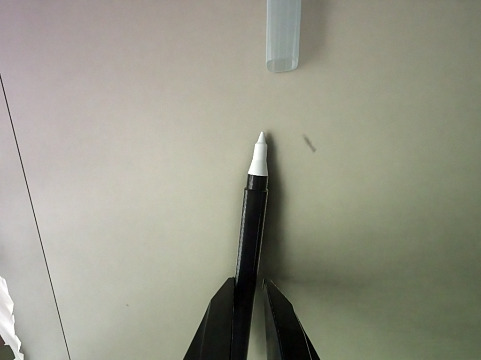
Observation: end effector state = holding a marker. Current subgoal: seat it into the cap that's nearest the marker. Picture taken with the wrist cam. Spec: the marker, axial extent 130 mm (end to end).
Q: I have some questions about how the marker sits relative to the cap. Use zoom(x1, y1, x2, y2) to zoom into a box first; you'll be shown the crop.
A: zoom(140, 40, 350, 250)
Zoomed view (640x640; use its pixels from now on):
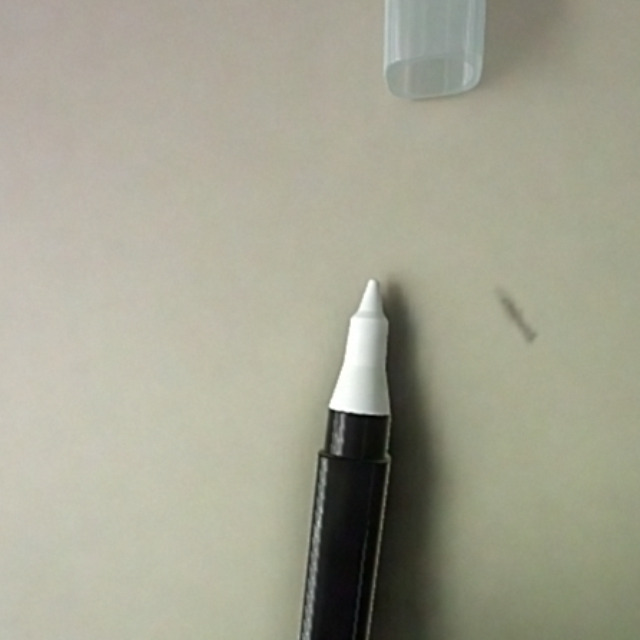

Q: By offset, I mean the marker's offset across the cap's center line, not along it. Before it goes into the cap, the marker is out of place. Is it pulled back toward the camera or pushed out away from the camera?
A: Pushed out
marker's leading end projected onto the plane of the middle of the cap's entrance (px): [376, 97]
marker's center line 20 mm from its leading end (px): [357, 429]
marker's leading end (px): [374, 277]

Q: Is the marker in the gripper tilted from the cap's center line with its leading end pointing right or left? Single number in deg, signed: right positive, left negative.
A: 6
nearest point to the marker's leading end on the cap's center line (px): [426, 273]
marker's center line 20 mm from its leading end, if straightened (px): [372, 428]
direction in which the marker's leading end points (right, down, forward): [0.10, -0.99, -0.14]
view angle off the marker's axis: 81°
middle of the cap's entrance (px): [432, 78]
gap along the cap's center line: 21.0 mm

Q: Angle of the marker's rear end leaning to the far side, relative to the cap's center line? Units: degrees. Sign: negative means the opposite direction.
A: -5

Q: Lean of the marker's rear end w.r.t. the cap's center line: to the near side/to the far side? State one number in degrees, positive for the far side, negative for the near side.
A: -5
